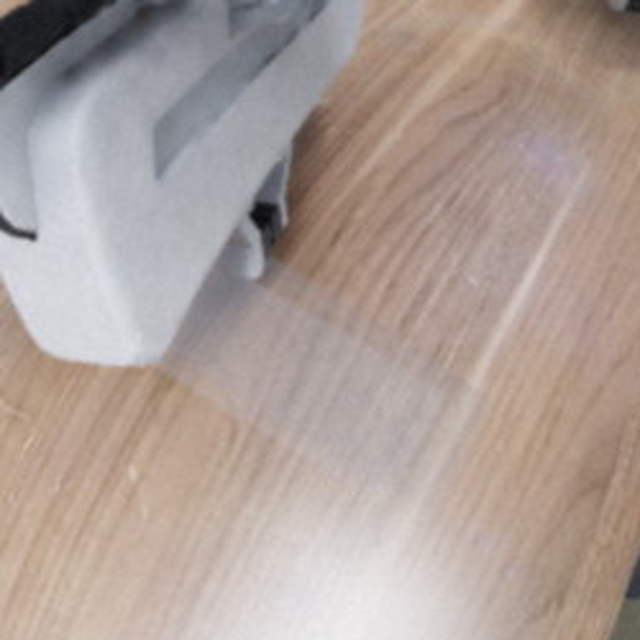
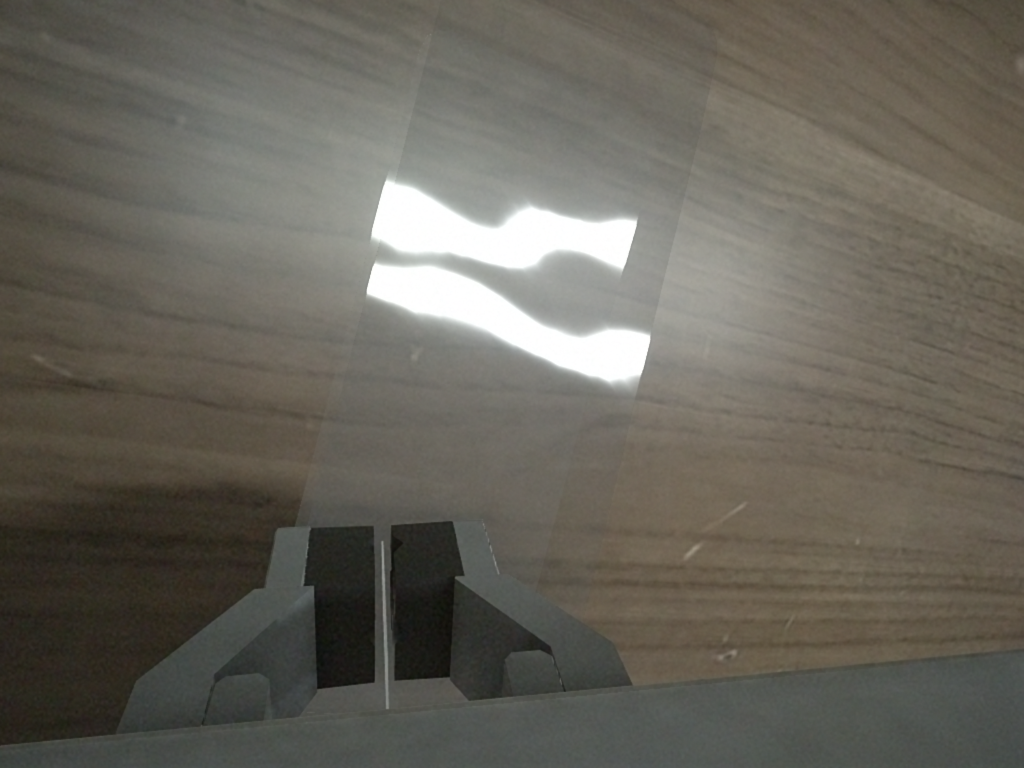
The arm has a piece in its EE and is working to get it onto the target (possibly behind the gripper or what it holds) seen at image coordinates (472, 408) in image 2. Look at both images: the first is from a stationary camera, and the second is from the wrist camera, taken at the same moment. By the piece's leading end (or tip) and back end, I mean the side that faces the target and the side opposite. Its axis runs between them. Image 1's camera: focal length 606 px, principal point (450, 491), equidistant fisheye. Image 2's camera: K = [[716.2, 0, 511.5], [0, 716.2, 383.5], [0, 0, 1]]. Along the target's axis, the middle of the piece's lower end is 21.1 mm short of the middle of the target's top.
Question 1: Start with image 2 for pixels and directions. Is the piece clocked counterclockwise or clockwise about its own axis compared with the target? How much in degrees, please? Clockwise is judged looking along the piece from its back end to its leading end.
clockwise, 1°
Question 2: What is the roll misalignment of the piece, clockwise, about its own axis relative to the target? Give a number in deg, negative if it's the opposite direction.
1
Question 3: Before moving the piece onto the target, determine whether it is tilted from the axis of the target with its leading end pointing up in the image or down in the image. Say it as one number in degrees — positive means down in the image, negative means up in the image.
4
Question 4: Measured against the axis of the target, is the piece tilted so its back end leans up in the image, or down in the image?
up
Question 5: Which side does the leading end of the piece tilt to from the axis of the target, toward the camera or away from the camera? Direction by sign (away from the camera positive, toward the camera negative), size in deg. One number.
1
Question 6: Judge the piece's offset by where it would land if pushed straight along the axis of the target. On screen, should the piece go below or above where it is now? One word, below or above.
below
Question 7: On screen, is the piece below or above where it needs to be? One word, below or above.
above
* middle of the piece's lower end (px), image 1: (311, 357)
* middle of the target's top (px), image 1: (270, 363)
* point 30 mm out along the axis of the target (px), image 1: (270, 332)
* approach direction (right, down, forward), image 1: [-0.28, 0.21, 0.94]
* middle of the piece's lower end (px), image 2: (515, 333)
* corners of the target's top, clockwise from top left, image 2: (423, 16), (672, 129), (511, 734), (242, 727)
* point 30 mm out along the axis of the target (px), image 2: (525, 434)
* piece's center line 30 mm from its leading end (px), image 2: (589, 330)
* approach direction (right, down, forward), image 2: [-0.38, -0.13, 0.91]
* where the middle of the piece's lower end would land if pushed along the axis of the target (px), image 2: (478, 327)
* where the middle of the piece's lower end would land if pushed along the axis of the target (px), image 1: (308, 377)
